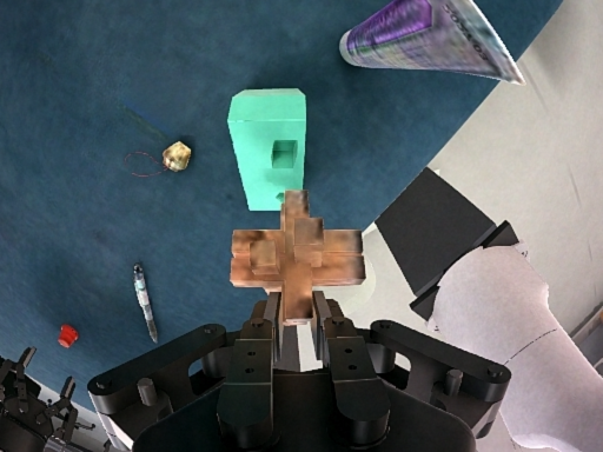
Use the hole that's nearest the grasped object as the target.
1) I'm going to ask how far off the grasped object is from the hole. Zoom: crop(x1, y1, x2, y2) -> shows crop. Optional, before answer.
crop(200, 70, 490, 360)
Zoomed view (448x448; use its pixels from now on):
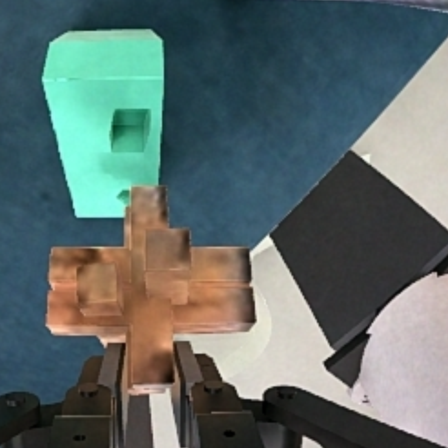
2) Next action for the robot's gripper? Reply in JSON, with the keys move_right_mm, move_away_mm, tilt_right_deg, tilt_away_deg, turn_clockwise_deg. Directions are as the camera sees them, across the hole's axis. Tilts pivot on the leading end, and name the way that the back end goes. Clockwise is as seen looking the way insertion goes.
{"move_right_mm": -6.2, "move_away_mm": -9.5, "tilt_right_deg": 0, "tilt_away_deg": 0, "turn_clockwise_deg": 0}
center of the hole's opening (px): (129, 132)
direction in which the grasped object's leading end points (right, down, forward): [-0.02, -0.90, 0.44]
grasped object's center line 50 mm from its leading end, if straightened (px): (146, 326)
